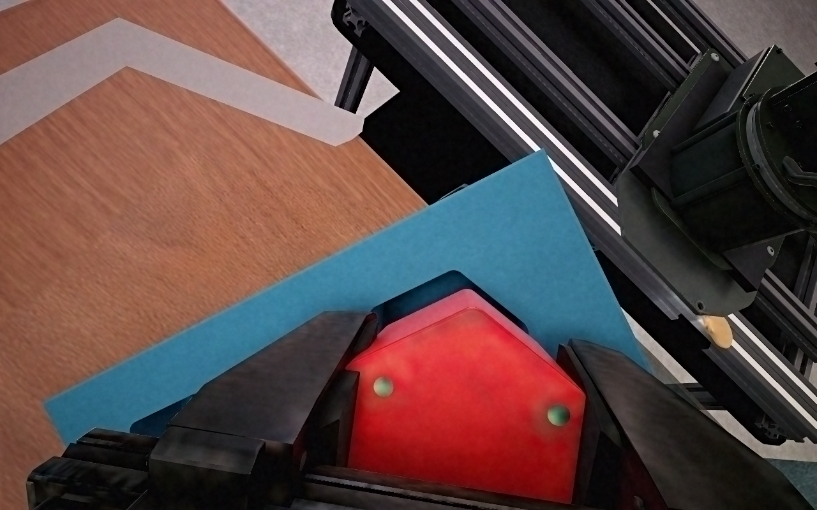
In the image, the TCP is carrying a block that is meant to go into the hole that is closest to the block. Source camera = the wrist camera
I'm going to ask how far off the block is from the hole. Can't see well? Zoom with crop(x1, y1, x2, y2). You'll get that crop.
crop(240, 160, 590, 510)
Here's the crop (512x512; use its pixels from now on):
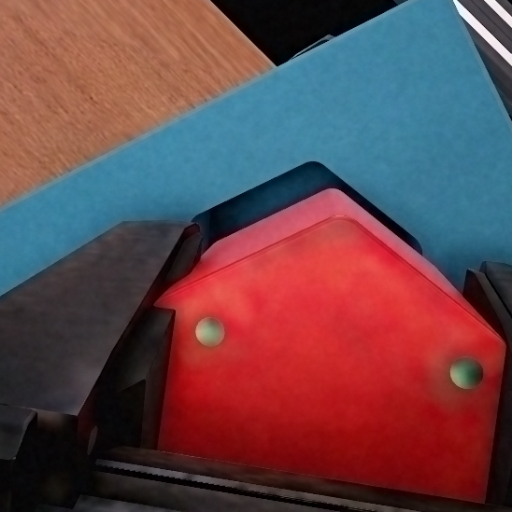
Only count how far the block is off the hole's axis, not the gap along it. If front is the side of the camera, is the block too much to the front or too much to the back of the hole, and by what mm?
Too much to the back, 2 mm.
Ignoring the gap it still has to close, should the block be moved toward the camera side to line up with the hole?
Yes
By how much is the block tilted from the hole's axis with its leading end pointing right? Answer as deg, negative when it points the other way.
0
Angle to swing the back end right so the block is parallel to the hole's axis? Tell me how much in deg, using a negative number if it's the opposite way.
0
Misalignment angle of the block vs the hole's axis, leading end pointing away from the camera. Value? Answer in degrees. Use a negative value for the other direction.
6
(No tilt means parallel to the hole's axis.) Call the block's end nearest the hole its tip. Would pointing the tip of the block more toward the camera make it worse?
No
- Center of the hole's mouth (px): (301, 295)
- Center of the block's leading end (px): (320, 322)
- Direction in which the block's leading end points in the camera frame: [0.11, 0.00, 0.99]
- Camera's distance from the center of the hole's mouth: 11.6 cm
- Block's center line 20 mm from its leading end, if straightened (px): (320, 377)
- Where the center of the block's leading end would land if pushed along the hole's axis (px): (320, 309)
